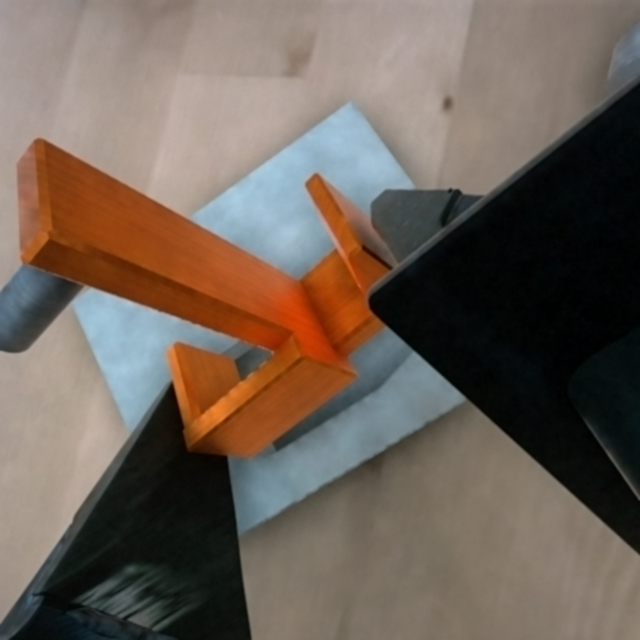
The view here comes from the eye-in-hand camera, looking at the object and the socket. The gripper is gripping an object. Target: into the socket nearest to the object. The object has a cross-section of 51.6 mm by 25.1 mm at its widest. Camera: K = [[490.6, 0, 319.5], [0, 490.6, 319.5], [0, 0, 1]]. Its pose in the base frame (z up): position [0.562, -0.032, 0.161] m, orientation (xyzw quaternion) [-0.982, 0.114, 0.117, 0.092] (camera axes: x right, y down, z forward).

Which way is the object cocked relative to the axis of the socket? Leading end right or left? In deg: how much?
right, 21 deg

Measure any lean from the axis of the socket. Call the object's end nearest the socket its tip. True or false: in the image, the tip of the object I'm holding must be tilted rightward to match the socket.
False

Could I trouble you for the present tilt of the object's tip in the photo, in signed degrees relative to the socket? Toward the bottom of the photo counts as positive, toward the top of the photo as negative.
+9°

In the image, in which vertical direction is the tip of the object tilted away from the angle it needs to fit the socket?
Down

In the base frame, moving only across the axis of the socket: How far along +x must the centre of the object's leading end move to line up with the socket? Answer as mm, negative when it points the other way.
-0.2

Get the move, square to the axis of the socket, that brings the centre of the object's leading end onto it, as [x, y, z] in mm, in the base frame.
[-0.2, 0.5, 0.0]

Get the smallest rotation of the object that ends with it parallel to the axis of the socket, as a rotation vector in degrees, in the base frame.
[14, 19, 0]

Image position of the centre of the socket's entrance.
[328, 349]

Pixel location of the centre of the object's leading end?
[315, 345]

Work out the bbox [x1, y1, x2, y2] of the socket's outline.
[213, 243, 438, 457]

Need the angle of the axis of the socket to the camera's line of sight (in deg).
15 deg

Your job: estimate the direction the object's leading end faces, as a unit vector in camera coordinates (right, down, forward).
[0.58, 0.28, 0.76]

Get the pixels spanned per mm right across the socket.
4.0

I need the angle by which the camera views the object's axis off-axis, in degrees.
40 deg

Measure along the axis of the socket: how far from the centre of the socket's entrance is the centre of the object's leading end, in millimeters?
Unclear from nearly end-on: roughly 11 to 24 mm. A side view would settle it.

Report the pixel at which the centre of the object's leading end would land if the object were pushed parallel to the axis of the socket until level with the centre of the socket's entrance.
[329, 351]

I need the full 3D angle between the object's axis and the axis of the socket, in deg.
23 deg
